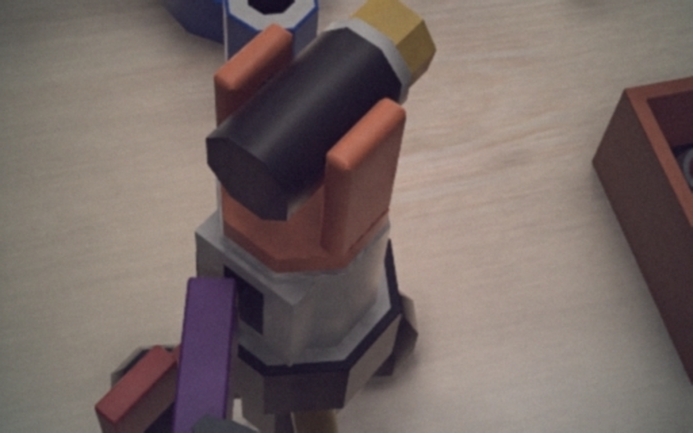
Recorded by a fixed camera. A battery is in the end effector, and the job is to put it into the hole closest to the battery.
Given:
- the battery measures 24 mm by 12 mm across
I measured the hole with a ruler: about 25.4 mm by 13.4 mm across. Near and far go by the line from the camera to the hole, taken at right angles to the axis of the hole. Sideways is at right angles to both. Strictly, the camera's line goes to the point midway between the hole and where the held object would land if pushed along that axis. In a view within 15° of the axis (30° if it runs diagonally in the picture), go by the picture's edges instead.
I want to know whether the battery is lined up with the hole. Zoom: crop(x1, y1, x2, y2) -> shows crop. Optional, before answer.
crop(30, 143, 320, 433)
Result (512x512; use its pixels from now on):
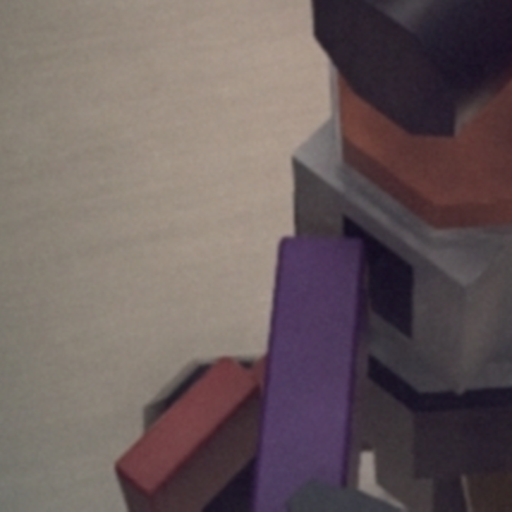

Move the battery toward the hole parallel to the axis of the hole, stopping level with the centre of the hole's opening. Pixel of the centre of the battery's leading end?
(349, 253)

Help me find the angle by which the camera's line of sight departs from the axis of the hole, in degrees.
70.4

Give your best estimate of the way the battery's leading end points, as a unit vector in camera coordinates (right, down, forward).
[0.02, -0.84, 0.54]

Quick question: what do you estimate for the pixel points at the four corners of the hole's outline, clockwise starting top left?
(340, 210), (413, 266), (413, 344), (345, 292)

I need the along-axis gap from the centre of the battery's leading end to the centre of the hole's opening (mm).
4.7

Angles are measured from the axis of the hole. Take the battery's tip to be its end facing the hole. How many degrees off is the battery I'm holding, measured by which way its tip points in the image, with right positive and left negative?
-34.3°

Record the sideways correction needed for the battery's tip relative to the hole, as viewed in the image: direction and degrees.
Right, 34.3°

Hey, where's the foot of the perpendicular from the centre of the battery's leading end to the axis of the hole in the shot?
(356, 302)

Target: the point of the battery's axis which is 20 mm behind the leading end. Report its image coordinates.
(315, 402)

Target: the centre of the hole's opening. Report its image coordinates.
(378, 280)

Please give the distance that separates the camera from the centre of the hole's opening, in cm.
29.0 cm

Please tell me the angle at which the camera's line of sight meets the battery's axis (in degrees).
61.6

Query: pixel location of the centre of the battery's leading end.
(327, 275)

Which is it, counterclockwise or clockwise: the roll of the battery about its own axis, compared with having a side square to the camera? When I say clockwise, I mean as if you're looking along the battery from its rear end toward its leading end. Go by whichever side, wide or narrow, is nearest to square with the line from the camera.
counterclockwise

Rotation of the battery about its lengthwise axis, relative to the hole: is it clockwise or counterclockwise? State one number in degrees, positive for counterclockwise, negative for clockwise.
1.9
